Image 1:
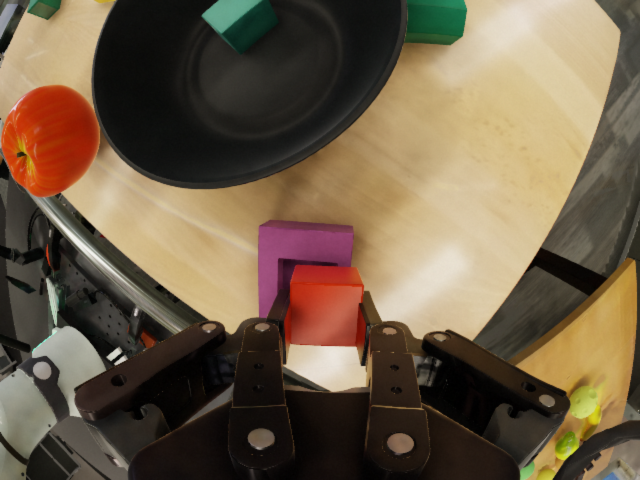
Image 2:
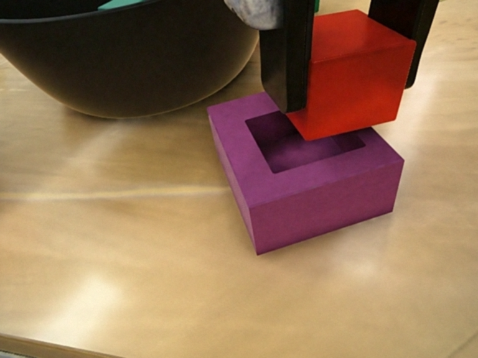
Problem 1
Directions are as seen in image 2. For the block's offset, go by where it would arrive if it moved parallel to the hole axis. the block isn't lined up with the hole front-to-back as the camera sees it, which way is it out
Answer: back, away from the camera
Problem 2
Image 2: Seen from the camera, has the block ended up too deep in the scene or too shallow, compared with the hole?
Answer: Too deep
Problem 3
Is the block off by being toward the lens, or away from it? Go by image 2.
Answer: Away from the lens, 5.3 mm.
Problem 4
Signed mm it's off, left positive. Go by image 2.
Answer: -9.9 mm
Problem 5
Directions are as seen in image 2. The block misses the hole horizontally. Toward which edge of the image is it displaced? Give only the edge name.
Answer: right
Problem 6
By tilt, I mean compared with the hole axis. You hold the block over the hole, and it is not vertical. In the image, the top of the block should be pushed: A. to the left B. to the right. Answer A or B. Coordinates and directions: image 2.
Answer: A
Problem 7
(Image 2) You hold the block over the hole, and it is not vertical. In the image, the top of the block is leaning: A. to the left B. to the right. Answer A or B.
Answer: B
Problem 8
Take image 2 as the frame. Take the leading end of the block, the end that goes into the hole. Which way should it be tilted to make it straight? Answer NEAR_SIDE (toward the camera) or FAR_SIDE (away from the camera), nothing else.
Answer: FAR_SIDE
